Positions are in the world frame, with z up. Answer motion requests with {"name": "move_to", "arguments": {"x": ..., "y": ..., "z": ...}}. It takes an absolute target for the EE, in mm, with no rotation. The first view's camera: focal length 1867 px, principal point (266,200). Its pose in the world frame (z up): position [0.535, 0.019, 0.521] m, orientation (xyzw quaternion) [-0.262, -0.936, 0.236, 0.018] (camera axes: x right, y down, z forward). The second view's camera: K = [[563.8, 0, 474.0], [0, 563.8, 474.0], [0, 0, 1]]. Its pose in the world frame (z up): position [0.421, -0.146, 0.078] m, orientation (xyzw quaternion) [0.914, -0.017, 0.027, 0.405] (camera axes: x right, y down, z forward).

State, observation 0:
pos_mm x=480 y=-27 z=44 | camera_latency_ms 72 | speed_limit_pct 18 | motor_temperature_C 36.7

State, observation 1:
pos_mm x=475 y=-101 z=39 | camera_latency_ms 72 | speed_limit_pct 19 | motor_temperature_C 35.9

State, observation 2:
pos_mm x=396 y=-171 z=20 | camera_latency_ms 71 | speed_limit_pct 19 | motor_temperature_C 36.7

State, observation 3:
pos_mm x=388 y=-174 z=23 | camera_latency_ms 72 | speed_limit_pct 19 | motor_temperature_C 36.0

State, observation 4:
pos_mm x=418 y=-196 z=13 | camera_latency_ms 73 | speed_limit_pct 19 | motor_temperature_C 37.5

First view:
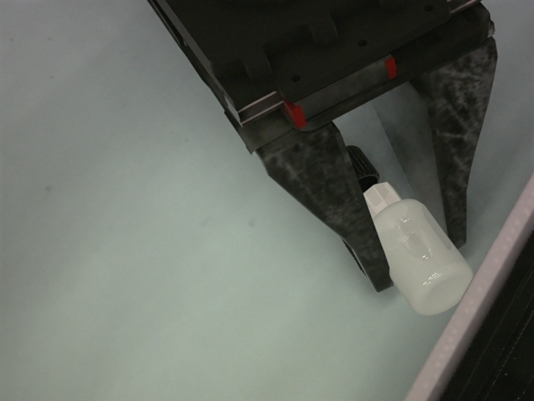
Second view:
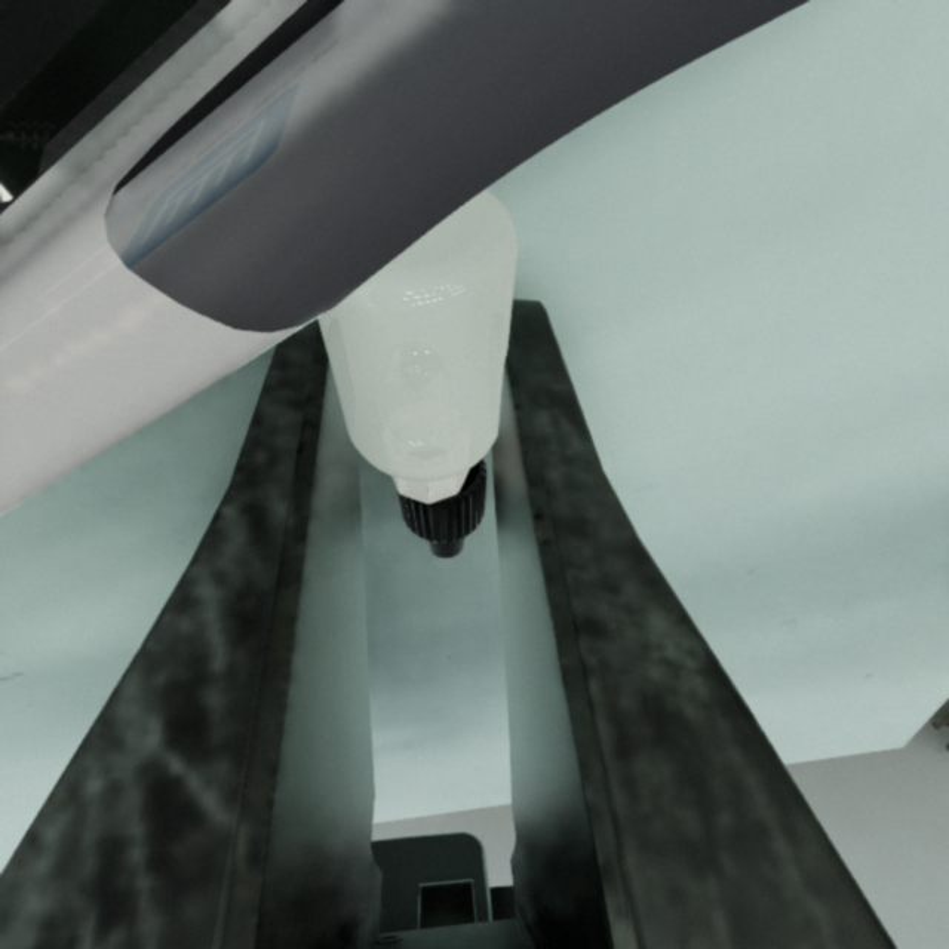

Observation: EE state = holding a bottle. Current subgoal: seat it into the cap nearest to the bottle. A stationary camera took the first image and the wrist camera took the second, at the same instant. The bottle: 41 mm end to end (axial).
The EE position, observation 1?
x=475 y=-101 z=39
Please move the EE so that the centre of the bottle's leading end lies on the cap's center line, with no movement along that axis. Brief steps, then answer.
Now at x=418 y=-196 z=13
Move by x=1 y=0 z=-8
x: 418 + 1 = 419
y: -196 + 0 = -196
z: 13 - 8 = 5
So: {"name": "move_to", "arguments": {"x": 419, "y": -196, "z": 5}}
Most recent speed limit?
19%
